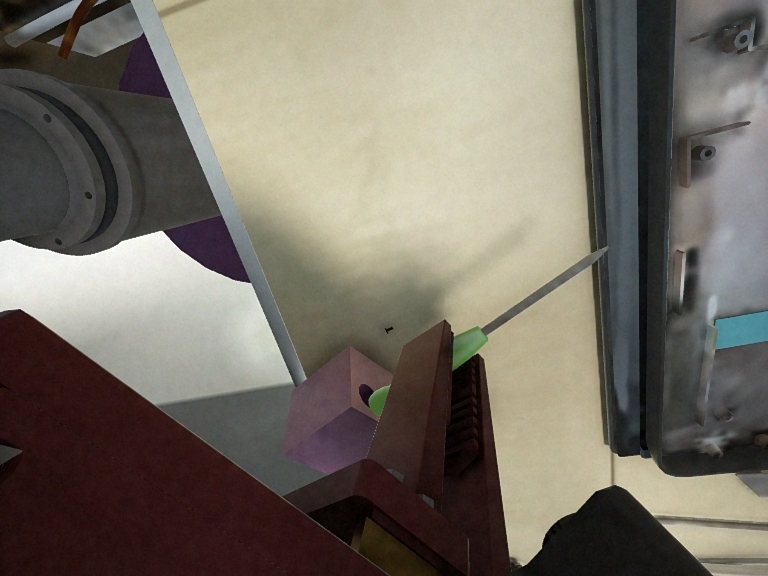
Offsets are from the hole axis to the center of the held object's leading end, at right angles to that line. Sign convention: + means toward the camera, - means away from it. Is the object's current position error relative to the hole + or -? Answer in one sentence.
The error is +.

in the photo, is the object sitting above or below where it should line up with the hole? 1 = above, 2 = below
2

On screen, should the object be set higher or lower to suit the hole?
higher
